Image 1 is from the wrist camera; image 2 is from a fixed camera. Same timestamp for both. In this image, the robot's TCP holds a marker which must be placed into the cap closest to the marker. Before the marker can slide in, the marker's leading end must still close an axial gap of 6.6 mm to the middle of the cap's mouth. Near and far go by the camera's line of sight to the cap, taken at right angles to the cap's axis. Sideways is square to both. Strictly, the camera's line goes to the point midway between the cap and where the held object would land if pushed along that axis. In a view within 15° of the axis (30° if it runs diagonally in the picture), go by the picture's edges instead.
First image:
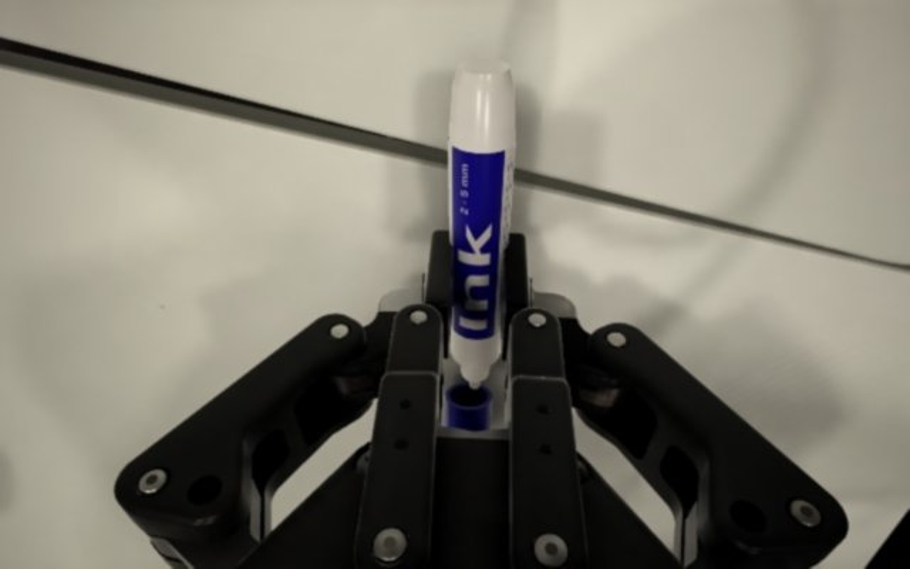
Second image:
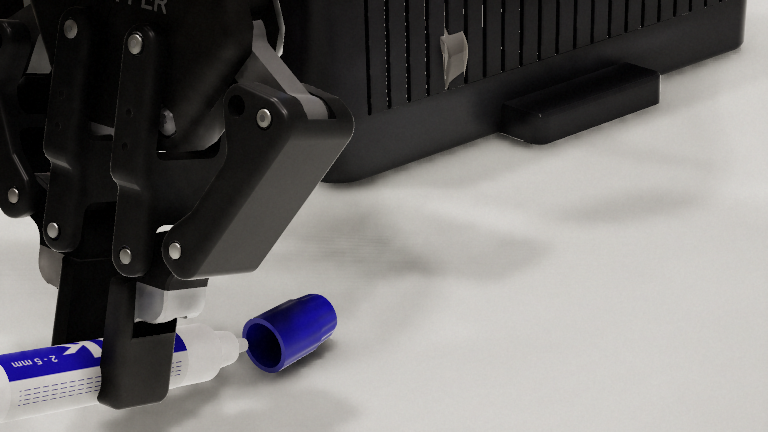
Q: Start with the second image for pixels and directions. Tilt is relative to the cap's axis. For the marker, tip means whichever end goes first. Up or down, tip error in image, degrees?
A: Down 13°
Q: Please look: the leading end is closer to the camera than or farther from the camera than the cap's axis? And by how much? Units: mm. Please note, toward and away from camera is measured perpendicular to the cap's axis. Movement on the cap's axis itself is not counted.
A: Farther, 0.2 mm
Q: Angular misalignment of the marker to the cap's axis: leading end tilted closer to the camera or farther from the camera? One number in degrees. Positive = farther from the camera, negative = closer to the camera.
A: 9
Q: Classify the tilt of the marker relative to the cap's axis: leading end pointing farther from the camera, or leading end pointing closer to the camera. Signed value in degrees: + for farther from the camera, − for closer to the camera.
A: 9
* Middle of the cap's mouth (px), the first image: [468, 395]
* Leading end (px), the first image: [474, 384]
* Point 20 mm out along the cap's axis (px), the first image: [470, 350]
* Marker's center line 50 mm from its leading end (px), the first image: [478, 281]
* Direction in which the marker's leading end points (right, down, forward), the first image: [0.00, 0.78, 0.63]
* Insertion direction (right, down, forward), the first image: [-0.02, 0.92, 0.39]
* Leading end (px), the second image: [243, 344]
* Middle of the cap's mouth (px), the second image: [263, 345]
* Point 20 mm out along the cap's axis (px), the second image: [218, 370]
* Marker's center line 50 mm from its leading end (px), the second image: [123, 366]
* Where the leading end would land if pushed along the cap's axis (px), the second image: [258, 336]
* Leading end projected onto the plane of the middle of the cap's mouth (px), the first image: [474, 399]
